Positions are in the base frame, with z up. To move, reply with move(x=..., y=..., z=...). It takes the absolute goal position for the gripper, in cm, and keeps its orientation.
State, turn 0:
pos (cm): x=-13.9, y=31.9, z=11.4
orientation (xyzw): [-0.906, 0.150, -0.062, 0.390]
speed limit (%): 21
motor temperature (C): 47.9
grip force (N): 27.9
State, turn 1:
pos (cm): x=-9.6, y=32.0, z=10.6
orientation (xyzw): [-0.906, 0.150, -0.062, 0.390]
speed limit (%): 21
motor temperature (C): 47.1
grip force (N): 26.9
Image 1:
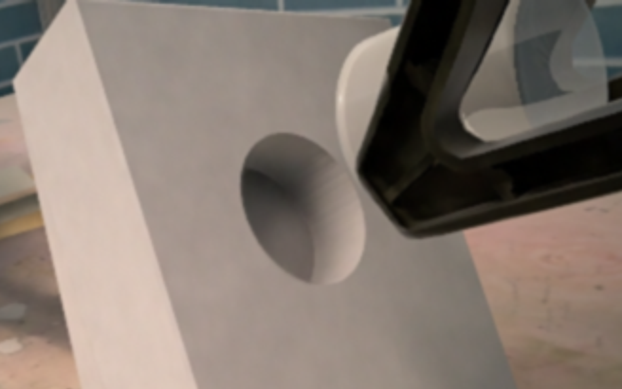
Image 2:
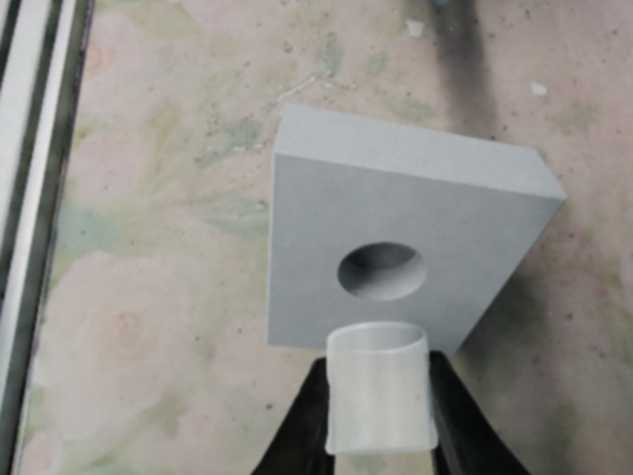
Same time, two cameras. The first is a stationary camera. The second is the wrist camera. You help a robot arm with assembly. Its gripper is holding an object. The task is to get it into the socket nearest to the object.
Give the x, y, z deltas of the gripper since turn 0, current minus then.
x=4.3, y=0.1, z=-0.8
